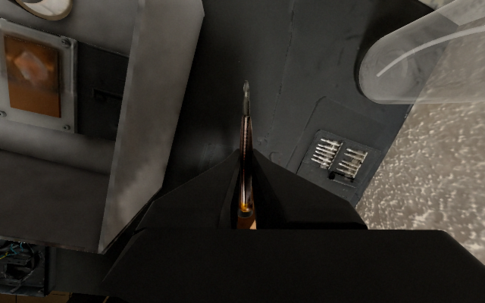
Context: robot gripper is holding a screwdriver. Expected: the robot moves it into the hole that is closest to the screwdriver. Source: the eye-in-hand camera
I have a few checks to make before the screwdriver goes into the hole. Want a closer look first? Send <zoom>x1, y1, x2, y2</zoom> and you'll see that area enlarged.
<zoom>190, 150, 290, 250</zoom>
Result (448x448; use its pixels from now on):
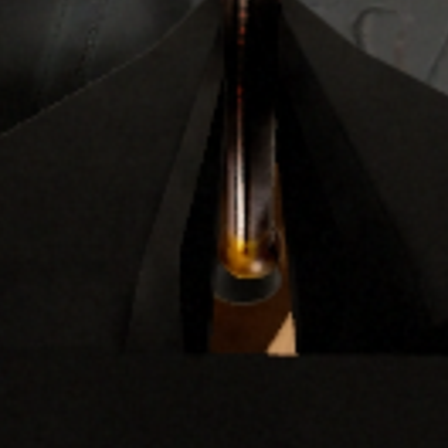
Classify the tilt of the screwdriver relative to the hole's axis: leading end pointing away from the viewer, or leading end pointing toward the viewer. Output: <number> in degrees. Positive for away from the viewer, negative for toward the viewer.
19
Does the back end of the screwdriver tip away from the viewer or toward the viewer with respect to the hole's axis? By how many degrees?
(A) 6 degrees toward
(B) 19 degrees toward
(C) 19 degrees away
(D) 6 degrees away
B
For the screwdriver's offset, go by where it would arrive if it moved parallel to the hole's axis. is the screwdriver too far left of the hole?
no
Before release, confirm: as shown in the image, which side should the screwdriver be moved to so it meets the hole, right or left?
Left
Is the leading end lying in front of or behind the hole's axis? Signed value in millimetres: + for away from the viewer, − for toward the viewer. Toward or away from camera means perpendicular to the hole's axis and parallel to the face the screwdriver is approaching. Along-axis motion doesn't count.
2
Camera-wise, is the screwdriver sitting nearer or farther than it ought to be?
farther
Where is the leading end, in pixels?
(250, 253)
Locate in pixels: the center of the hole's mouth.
(243, 278)
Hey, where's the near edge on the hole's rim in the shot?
(243, 302)
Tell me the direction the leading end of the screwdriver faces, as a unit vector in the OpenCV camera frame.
[0.01, 0.83, 0.55]
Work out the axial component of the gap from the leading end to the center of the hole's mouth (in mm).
5
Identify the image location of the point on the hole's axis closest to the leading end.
(242, 258)
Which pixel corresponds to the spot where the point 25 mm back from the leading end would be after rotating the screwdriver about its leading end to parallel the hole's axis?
(248, 144)
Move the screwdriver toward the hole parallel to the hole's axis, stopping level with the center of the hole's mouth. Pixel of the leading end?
(250, 273)
